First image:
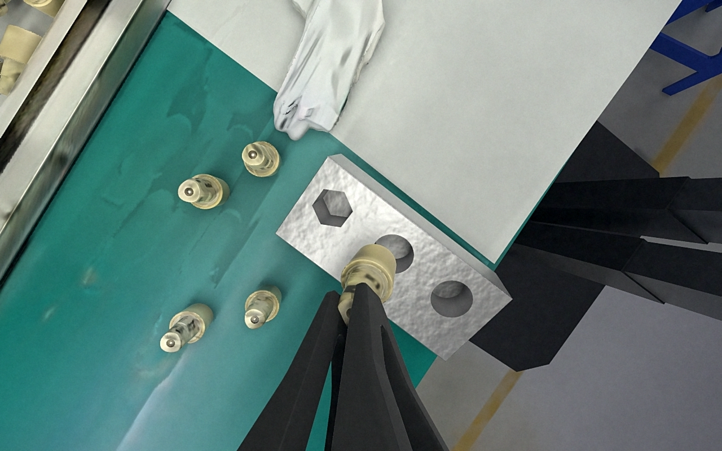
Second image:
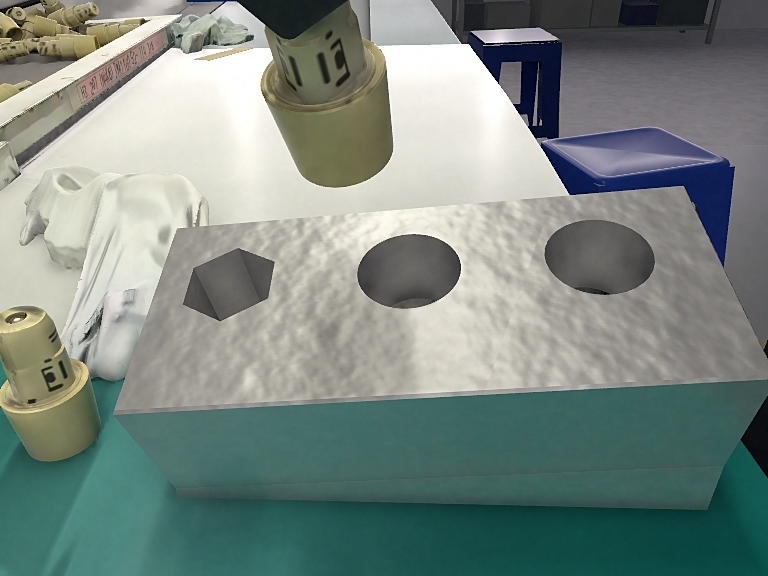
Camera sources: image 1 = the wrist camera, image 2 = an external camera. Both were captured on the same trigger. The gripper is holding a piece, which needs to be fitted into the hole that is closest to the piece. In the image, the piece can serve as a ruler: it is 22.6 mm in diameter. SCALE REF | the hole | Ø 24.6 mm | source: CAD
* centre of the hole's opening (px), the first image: [392, 254]
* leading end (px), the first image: [375, 262]
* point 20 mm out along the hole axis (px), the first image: [390, 267]
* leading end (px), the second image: [344, 152]
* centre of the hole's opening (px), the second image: [408, 269]
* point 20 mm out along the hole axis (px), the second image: [400, 204]
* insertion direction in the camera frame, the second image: [0.12, 0.67, 0.74]
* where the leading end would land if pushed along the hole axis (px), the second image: [367, 265]
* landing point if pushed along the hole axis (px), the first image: [381, 241]
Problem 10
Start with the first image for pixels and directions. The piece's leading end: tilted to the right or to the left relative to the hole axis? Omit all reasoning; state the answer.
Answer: right
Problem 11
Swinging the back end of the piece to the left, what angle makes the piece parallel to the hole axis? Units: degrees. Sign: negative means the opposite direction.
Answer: -4.9
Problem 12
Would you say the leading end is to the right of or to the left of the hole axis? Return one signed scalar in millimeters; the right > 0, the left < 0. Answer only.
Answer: -7.8
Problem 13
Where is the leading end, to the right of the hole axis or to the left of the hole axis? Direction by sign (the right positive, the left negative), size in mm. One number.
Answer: -7.8
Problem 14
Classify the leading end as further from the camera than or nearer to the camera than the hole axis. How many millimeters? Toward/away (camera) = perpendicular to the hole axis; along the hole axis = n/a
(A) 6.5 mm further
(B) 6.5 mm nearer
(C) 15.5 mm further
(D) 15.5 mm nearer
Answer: B
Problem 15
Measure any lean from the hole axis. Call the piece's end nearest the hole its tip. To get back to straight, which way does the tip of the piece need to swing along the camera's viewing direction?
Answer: Away from the camera
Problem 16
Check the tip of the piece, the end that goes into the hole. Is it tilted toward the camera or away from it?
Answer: Toward the camera
